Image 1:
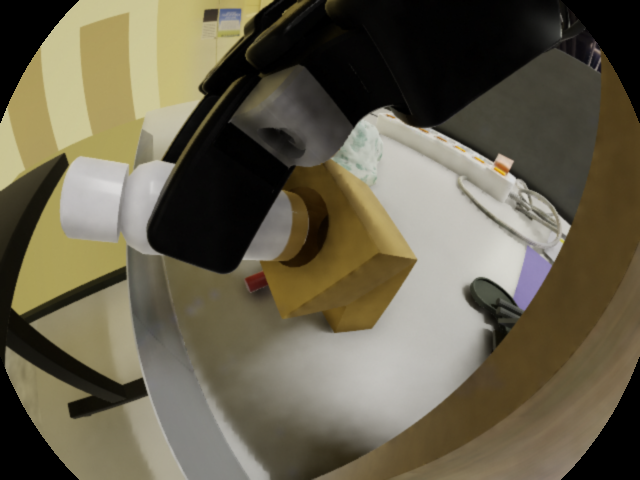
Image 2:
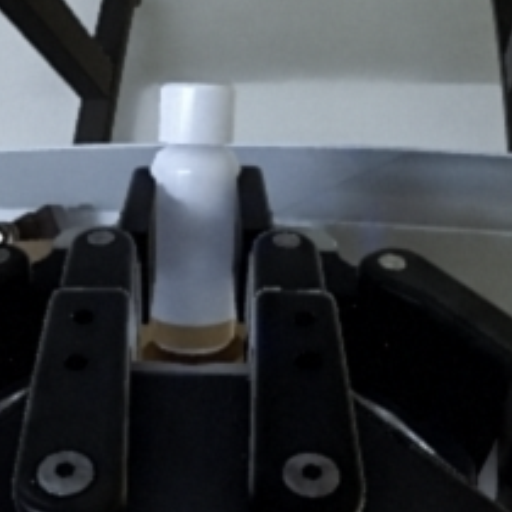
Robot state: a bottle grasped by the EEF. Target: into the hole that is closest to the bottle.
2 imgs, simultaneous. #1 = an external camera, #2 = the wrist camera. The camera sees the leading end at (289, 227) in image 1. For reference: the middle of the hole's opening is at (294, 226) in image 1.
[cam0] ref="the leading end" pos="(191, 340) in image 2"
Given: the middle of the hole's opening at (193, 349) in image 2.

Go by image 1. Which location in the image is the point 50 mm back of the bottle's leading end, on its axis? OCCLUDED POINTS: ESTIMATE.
(119, 203)

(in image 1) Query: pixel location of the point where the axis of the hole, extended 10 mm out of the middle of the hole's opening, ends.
(271, 220)

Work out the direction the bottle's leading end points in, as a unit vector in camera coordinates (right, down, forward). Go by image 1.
[0.69, 0.08, 0.72]

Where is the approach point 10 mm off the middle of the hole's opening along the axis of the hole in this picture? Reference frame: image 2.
(189, 313)

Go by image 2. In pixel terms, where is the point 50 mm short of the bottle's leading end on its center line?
(197, 140)

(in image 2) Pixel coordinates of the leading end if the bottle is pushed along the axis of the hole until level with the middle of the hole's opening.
(192, 348)

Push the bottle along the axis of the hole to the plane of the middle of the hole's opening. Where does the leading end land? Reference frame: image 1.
(294, 228)

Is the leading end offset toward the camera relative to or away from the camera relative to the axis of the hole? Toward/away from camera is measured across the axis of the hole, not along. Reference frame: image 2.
Away

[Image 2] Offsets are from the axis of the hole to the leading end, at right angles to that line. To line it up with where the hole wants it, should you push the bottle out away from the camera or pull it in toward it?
Pull in

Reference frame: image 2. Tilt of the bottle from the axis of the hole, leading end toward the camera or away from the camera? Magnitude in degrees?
Toward, 4°

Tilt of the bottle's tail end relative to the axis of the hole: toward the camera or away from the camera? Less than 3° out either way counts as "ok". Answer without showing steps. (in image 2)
Away

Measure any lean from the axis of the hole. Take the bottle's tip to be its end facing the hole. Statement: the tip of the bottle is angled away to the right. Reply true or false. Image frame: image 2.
false

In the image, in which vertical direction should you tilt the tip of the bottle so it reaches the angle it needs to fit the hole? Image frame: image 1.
Down

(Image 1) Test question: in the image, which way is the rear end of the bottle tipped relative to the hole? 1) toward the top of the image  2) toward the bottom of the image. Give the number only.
2
